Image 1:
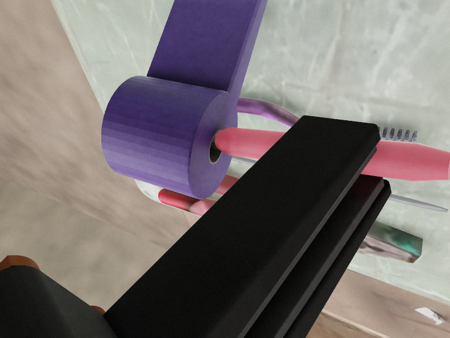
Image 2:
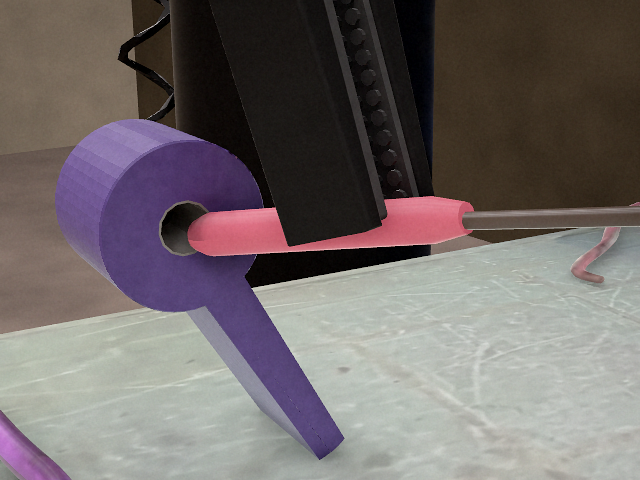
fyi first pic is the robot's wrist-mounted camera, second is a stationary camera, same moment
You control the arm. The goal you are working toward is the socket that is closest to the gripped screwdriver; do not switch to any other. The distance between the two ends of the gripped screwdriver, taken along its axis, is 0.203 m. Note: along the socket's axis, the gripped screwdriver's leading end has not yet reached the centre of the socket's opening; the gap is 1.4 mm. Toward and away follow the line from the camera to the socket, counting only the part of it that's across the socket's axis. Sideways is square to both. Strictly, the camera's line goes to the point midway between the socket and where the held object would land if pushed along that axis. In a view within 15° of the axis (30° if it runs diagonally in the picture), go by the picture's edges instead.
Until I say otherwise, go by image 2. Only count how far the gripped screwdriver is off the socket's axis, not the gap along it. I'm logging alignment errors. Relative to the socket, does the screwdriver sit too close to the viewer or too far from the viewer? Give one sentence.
It sits too far from the viewer.
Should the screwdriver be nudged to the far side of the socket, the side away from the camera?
No
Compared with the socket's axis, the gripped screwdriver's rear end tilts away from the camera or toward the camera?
Away
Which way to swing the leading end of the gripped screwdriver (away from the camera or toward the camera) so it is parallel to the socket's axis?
Away
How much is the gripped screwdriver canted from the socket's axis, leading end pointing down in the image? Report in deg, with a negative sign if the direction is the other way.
22
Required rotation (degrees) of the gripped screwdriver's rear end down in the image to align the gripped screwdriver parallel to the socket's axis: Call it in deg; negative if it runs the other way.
22
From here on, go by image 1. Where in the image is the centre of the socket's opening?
[216, 146]
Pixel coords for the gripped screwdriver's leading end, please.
[221, 140]
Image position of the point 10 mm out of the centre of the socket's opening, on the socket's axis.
[241, 153]
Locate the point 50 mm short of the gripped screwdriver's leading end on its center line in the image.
[354, 157]
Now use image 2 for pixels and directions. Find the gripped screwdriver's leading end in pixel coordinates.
[198, 235]
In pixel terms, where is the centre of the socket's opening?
[186, 228]
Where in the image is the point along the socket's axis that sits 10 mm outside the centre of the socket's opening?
[203, 238]
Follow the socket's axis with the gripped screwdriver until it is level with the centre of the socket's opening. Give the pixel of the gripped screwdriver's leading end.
[196, 233]
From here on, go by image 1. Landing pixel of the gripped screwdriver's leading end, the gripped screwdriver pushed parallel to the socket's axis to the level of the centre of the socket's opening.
[217, 139]
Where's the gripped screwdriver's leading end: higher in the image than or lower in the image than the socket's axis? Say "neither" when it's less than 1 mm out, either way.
Higher
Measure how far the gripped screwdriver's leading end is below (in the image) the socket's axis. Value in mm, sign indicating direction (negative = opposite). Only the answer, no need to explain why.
-2.8
